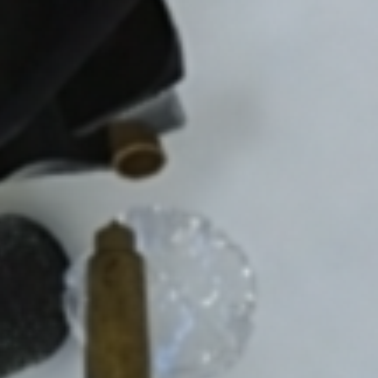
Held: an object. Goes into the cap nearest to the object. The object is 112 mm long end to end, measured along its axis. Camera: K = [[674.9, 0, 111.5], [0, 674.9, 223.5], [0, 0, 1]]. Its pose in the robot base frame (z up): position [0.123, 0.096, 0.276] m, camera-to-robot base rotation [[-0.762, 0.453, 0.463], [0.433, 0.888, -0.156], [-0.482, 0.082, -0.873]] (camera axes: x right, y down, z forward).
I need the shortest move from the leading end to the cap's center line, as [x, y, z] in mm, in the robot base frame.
[-7.1, 2.8, -4.9]
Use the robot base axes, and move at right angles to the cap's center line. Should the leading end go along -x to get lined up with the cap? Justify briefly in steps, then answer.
Move right ≈ 9.0 mm, along [-0.85, 0.26, -0.46]
Move to the far side ≈ 1.0 mm, along [0.53, 0.42, -0.74]
x: 9.0 × -0.85 + 1.0 × 0.53 = -7.1 mm
=> Yes
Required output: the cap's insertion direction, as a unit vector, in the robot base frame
[0.00, -0.87, -0.50]
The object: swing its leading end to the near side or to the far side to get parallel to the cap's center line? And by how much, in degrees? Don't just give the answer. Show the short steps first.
If it were straight, the object would be seen about 55° from end-on
It's seen about 52° from end-on
Its rear end leans 55 - 52 = 3° to the near side, so its leading end points to the far side
=> Near side, 3°
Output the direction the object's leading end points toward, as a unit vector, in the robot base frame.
[-0.07, -0.80, -0.59]
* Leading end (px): [115, 220]
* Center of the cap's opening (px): [140, 163]
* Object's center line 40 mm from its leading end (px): [118, 368]
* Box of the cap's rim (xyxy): [118, 148, 161, 177]
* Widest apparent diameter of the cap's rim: 45 px
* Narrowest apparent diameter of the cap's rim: 28 px
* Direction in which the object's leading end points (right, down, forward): [-0.01, -0.79, 0.61]
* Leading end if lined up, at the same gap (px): [151, 215]
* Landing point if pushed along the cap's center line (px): [106, 167]
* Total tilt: 8°
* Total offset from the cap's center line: 9.1 mm
